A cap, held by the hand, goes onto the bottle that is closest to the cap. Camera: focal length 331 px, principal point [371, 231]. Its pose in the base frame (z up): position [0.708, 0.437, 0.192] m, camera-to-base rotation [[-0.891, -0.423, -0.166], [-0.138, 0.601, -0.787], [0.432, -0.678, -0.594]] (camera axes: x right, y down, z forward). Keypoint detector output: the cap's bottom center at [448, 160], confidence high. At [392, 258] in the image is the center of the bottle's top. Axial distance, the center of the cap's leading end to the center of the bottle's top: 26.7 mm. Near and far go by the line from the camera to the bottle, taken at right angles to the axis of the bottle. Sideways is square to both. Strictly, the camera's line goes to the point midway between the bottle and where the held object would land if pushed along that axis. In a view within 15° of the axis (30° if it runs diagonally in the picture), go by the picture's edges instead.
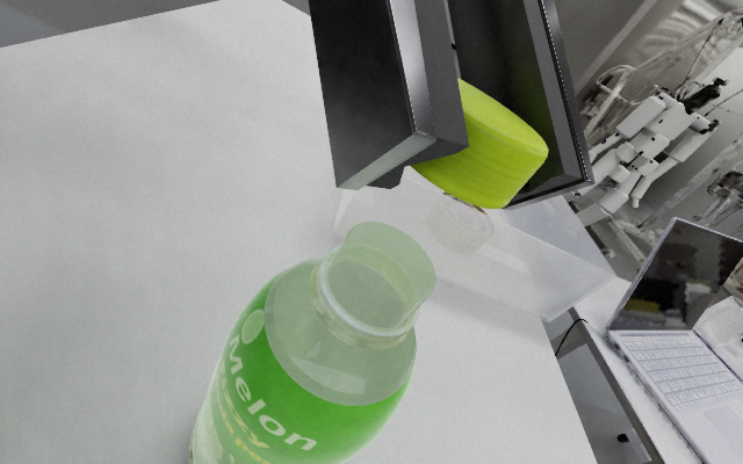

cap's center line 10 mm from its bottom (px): [477, 119]
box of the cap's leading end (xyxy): [385, 119, 508, 209]
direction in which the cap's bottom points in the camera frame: [-0.44, 0.69, 0.58]
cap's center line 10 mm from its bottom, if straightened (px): [477, 119]
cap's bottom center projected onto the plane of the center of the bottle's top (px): [390, 242]
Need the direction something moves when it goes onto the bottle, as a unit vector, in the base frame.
[0.00, 0.00, -1.00]
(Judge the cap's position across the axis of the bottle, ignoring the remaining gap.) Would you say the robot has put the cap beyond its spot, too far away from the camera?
Yes
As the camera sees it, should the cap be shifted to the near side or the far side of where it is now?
the near side
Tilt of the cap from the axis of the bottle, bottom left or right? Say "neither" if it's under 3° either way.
neither
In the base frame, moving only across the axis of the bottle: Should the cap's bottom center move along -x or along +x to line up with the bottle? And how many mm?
-x, 1 mm
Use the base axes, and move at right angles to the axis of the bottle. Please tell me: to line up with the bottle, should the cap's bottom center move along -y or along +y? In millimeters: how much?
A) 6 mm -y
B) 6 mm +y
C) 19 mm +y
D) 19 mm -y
B
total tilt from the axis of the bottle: 1°
